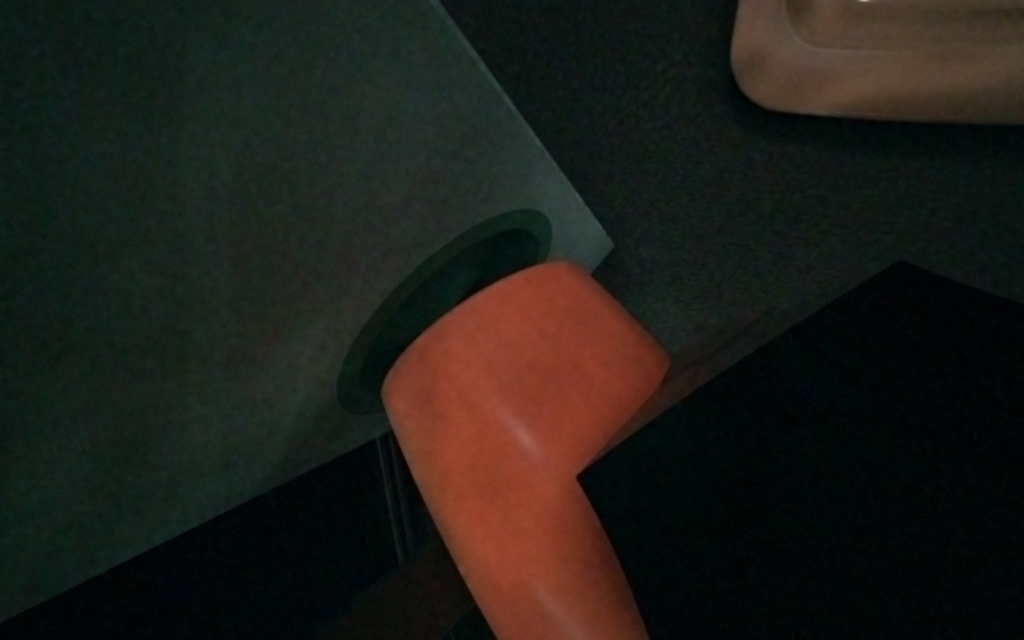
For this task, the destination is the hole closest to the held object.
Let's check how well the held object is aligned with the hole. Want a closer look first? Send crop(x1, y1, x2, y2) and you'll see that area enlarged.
crop(180, 40, 680, 540)
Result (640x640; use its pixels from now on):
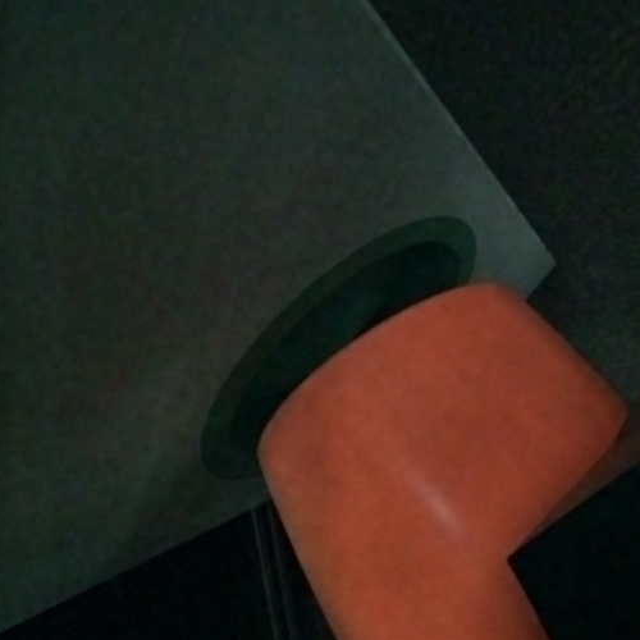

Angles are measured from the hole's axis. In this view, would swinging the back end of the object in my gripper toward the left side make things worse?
Yes

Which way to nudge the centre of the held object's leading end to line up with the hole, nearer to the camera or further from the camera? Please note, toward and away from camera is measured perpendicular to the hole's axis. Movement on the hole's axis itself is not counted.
Further

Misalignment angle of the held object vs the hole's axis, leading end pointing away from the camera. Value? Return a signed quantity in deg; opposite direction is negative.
3

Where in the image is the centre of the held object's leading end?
(396, 383)

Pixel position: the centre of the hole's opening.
(360, 360)

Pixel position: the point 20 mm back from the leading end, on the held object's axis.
(492, 525)

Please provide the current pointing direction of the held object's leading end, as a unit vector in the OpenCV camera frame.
[-0.56, -0.77, 0.31]

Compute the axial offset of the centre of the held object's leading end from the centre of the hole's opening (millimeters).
8.2 mm

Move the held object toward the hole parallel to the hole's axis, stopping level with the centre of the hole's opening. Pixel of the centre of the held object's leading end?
(352, 339)
